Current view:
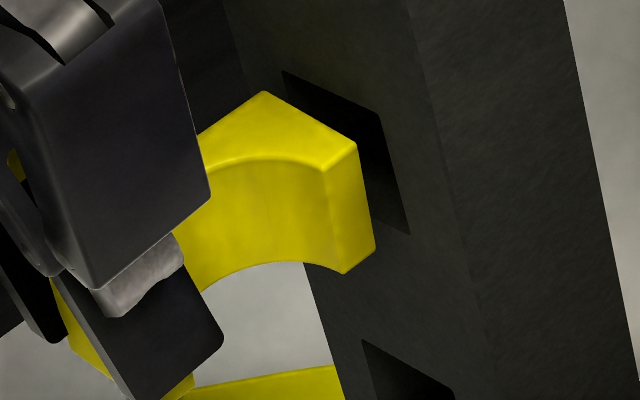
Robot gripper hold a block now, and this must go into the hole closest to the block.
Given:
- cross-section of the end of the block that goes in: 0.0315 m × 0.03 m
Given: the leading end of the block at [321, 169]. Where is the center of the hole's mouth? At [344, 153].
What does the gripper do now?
Turn the block 6° anticlockwise, as seen from its back end. Then push it straight in.

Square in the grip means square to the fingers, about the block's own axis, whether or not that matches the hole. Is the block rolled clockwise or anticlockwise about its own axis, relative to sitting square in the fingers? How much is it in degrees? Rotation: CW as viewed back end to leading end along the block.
clockwise, 12°
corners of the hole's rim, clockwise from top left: [277, 66], [378, 114], [412, 240], [314, 188]
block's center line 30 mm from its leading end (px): [213, 248]
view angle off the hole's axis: 64°
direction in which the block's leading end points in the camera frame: [0.73, -0.54, 0.43]

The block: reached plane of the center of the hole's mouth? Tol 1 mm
no
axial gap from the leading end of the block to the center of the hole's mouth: 6.4 mm
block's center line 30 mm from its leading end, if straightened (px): [212, 249]
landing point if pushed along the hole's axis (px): [343, 153]
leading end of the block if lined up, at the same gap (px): [322, 169]
